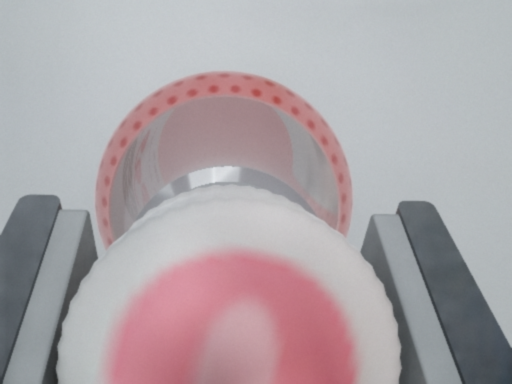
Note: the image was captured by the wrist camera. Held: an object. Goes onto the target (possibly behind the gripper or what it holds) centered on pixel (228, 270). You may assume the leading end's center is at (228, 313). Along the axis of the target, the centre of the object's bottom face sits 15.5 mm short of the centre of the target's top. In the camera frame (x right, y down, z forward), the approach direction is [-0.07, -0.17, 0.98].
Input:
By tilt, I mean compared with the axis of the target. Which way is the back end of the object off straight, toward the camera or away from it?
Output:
Toward the camera, by 6°.
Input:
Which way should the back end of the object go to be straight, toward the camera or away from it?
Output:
Away from the camera, by 6°.
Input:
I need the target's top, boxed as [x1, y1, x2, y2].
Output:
[122, 166, 331, 367]
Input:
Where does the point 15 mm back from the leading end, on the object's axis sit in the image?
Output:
(233, 362)
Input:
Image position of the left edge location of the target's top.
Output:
(121, 275)
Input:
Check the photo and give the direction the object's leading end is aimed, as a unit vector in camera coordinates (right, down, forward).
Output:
[-0.08, -0.06, 0.99]
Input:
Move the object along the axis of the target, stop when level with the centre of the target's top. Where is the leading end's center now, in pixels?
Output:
(226, 271)
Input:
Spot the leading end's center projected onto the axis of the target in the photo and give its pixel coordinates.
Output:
(229, 311)
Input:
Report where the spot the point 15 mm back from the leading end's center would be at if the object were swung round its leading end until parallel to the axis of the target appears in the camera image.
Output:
(230, 379)
